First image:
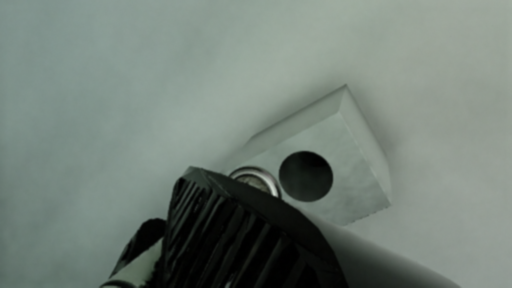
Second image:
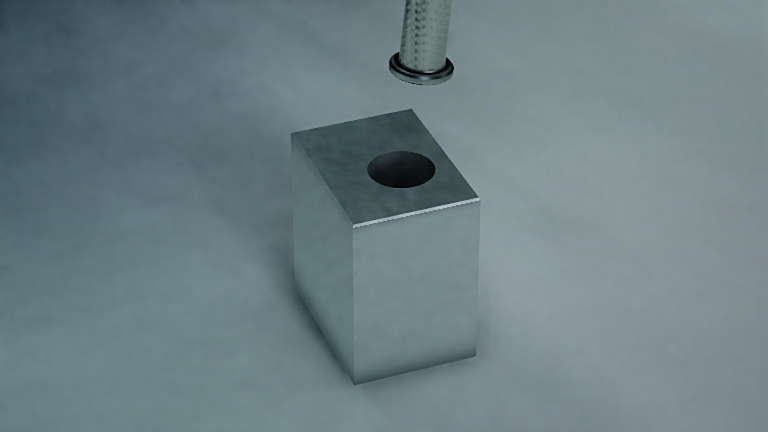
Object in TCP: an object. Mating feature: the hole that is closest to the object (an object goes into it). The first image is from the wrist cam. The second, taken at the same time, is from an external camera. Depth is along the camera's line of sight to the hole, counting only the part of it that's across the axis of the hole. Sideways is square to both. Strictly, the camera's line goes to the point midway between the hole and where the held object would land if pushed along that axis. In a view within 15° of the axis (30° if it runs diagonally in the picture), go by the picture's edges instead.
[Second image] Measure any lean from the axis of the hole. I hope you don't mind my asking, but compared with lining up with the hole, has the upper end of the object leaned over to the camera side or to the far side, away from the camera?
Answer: Far side
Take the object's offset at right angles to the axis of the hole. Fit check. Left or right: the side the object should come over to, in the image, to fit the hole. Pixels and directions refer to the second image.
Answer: Left
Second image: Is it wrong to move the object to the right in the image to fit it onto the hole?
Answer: Yes
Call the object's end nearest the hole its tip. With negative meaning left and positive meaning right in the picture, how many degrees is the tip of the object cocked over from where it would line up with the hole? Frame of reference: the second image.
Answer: -6°
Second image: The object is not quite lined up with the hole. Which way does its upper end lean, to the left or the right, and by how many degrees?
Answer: To the right, 6°
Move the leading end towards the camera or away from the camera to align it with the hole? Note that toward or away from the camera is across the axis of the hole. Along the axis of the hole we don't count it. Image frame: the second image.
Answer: towards
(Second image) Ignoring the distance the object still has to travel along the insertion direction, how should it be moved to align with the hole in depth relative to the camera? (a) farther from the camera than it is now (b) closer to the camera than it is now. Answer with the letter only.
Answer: b
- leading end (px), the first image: [253, 194]
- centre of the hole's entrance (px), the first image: [305, 177]
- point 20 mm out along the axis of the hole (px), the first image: [294, 206]
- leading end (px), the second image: [420, 71]
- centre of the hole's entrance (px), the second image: [401, 169]
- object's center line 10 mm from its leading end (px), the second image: [425, 31]
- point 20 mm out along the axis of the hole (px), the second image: [401, 95]
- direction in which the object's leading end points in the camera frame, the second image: [-0.10, 0.86, 0.50]
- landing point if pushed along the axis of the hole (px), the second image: [420, 147]
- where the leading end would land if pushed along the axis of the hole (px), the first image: [270, 165]
